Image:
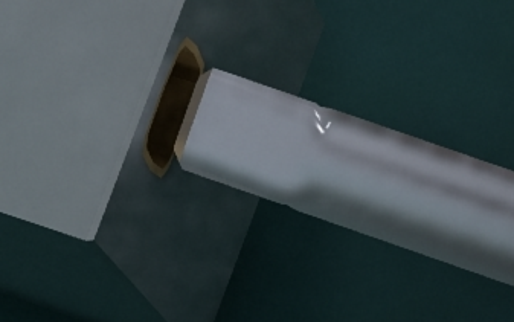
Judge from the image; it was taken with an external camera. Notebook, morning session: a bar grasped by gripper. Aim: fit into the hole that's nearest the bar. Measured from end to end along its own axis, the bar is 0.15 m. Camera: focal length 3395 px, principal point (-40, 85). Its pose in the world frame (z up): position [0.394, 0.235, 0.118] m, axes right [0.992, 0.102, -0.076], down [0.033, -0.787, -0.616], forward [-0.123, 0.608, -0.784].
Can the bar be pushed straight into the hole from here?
No. Tilt the bar's back end 11° closer to the camera, pivoting on its leading end. Then push it straight in.

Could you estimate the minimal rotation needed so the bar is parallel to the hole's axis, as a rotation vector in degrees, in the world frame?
[-3, -9, -5]

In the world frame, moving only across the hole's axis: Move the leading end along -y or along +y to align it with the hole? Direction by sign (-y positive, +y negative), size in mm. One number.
0.0

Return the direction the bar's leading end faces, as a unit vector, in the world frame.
[-0.96, 0.24, 0.17]

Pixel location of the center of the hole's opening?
(173, 108)

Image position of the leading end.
(187, 115)

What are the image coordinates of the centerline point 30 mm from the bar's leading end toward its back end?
(495, 222)

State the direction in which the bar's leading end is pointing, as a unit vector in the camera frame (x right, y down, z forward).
[-0.94, -0.33, 0.13]

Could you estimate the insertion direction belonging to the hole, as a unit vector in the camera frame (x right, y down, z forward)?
[-0.90, -0.29, 0.32]

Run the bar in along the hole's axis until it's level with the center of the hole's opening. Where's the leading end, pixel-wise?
(173, 111)
